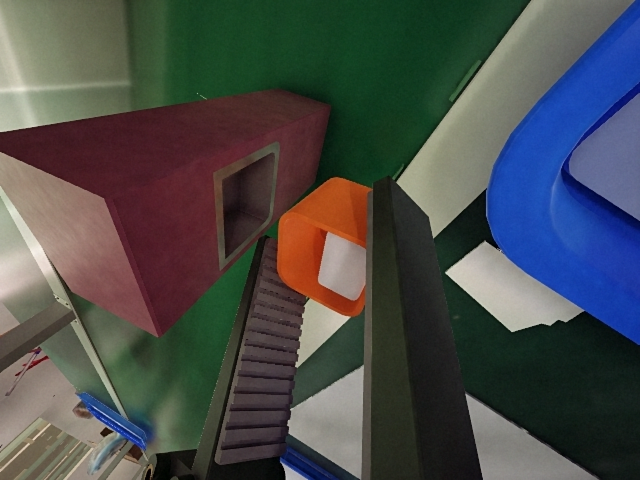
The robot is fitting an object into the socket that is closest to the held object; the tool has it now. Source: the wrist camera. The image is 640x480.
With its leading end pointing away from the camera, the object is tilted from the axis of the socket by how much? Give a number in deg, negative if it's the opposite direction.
8

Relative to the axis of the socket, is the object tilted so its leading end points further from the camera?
Yes

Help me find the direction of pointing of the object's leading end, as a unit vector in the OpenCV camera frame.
[-0.87, -0.39, 0.28]

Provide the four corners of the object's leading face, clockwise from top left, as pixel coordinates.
x=279, y=212, x=327, y=176, x=317, y=232, x=276, y=275

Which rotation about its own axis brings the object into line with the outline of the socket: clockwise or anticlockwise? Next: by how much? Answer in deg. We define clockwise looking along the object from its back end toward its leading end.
Clockwise, 2°

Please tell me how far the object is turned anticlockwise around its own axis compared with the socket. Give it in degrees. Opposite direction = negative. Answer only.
2

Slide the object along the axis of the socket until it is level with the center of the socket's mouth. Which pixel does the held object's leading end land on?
x=250, y=203

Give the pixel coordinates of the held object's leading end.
x=302, y=224

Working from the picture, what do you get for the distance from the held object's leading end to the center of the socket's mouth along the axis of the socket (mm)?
22.4 mm

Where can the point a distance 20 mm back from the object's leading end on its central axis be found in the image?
x=350, y=245

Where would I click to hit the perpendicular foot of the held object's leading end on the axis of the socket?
x=302, y=224

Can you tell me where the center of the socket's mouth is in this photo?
x=251, y=203

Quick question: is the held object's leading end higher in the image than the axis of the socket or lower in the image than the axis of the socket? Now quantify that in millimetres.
Lower, 0.1 mm

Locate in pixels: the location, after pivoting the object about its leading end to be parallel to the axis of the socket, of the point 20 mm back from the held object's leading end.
x=352, y=244

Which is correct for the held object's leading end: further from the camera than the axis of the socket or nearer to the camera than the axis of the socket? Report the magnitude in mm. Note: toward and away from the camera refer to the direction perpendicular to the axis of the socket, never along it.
Nearer, 0.2 mm
